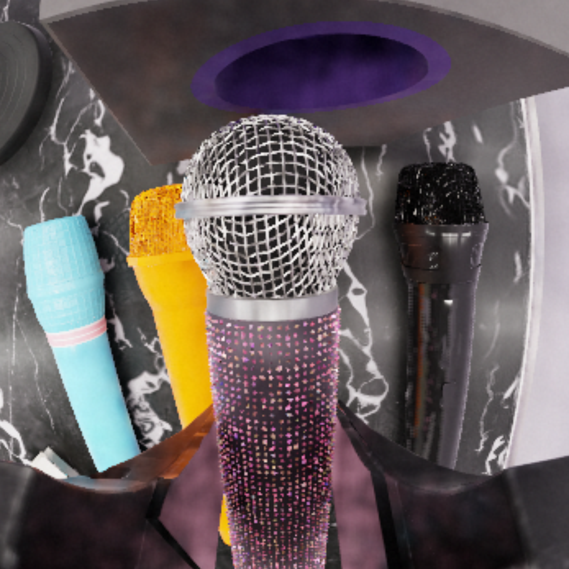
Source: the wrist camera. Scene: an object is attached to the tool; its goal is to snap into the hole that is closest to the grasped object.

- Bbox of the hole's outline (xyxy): [213, 33, 428, 109]
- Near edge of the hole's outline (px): [325, 34]
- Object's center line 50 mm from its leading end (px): [272, 293]
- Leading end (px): [269, 117]
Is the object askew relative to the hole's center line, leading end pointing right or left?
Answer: Right
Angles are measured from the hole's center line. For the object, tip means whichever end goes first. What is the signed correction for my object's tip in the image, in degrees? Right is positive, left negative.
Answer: -6°
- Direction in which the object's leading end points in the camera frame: [-0.01, -0.96, -0.29]
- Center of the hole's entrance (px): [321, 79]
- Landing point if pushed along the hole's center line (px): [266, 96]
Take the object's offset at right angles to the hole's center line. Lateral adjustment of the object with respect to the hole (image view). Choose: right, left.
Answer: Right
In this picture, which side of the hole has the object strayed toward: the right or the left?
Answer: It has strayed toward the left.
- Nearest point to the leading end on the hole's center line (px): [324, 102]
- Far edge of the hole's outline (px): [319, 107]
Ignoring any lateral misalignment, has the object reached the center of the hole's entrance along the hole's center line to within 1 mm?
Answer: No
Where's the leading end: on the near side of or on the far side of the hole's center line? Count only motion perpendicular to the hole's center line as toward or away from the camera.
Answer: Far side
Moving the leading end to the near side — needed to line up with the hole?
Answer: Yes
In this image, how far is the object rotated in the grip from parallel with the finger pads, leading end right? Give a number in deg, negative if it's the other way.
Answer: 0
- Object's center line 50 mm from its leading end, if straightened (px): [289, 292]
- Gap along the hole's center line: 6.5 mm
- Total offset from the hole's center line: 17.5 mm
